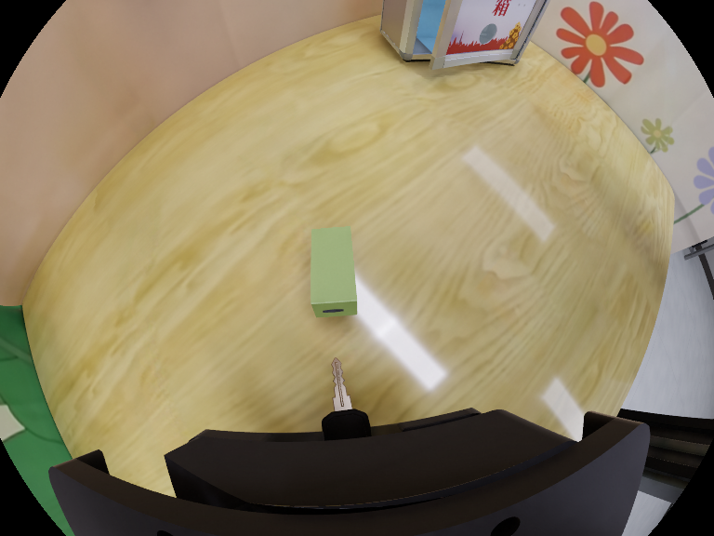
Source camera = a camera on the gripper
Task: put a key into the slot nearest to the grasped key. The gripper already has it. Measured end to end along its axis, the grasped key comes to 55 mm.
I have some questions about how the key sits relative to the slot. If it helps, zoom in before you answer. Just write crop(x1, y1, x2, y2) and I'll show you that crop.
crop(240, 280, 380, 420)
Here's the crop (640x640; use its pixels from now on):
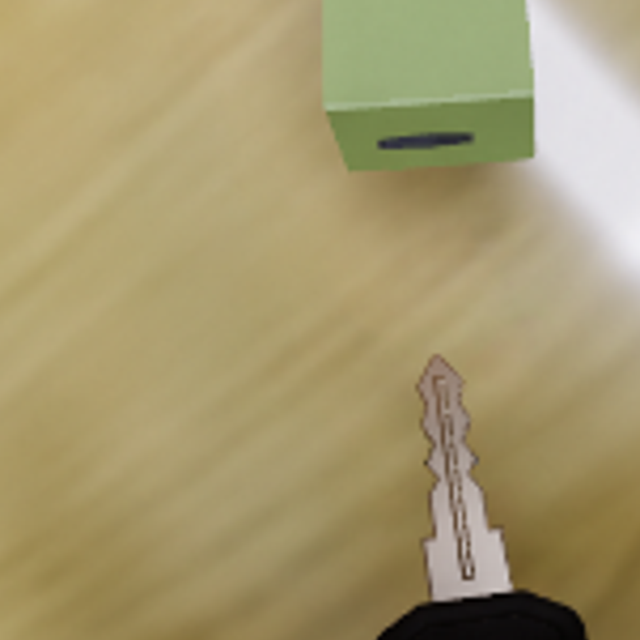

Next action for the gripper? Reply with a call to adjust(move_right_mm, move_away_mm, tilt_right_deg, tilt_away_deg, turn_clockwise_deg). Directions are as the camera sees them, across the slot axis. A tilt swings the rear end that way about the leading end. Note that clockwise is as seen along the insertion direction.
adjust(0.0, -2.1, -5, -2, 0)

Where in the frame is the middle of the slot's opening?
[425, 141]

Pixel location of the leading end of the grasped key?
[436, 355]

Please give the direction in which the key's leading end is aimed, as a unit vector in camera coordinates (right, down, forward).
[-0.16, -0.85, 0.50]

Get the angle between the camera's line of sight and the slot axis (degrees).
66 degrees

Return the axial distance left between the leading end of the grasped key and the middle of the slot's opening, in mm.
23 mm

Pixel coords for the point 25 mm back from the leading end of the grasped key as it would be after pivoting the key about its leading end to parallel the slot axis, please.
[452, 603]
